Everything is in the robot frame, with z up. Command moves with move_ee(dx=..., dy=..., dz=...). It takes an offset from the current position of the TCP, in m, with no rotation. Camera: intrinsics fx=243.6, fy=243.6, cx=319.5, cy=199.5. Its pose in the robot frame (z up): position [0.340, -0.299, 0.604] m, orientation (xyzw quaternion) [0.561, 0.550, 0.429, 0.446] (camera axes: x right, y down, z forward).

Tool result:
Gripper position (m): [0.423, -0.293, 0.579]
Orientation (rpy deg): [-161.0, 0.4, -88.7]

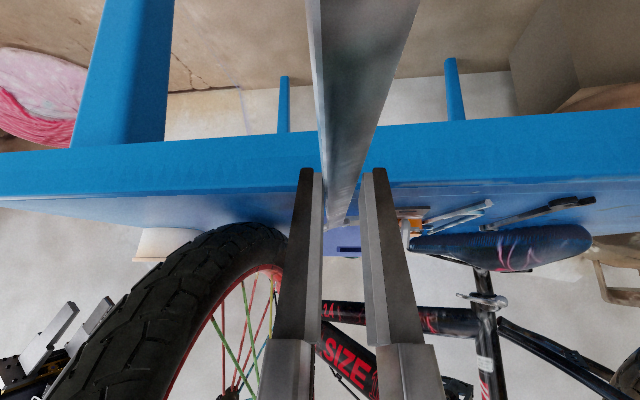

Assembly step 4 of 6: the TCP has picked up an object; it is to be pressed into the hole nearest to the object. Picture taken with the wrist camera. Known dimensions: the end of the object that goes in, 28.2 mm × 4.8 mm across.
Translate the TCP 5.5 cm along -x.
move_ee(dx=-0.055, dy=0.000, dz=0.000)
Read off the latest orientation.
[-161.0, 0.4, -88.7]
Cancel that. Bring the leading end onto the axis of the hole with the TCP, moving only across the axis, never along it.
move_ee(dx=-0.002, dy=0.011, dz=0.018)
